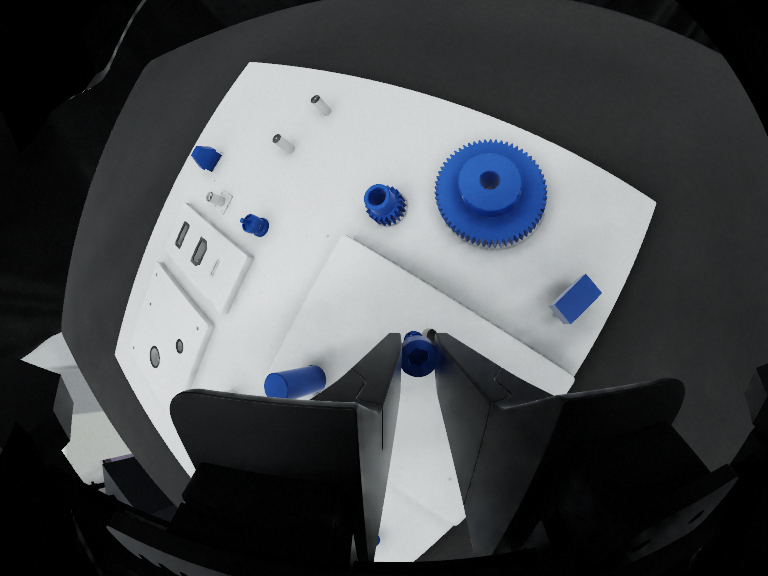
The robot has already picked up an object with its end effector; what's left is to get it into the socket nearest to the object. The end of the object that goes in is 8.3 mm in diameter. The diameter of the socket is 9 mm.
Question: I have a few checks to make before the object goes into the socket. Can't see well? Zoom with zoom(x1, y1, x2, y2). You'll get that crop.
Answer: zoom(360, 280, 470, 390)
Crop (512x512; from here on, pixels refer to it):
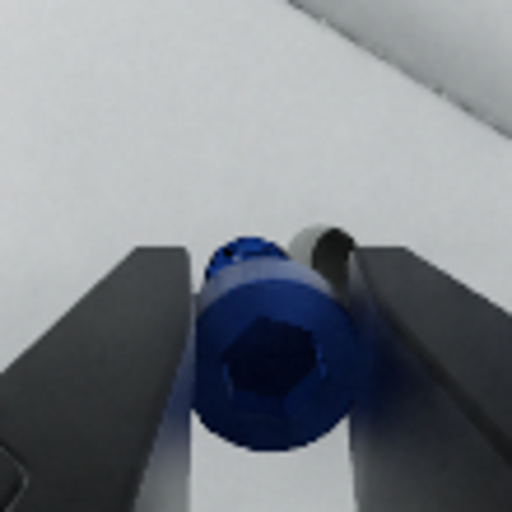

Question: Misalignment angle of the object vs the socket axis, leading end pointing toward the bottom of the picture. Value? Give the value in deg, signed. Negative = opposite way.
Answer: -10

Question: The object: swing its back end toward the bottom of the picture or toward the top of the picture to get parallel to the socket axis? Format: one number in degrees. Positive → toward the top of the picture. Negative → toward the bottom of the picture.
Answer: +10

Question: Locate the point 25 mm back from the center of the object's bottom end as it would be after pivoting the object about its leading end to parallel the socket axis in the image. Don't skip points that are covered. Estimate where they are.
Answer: [159, 296]

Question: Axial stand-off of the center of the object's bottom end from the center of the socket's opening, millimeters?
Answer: Can't tell exactly from nearly end-on: probably 23 to 40 mm. A look from the side would settle it.

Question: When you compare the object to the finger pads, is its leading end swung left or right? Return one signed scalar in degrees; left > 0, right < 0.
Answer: 0

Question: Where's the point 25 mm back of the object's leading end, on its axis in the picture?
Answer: [270, 354]

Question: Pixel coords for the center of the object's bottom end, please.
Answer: [249, 280]

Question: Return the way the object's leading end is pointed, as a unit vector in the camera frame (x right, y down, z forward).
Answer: [0.03, -0.06, 1.00]

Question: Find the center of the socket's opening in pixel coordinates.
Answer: [322, 266]

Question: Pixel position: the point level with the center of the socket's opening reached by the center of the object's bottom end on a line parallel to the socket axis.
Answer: [326, 265]

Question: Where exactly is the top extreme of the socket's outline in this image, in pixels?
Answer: [322, 225]

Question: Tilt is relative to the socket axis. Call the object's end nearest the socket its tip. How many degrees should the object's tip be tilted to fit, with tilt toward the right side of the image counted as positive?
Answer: 18°

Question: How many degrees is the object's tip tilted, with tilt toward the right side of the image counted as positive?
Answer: -18°
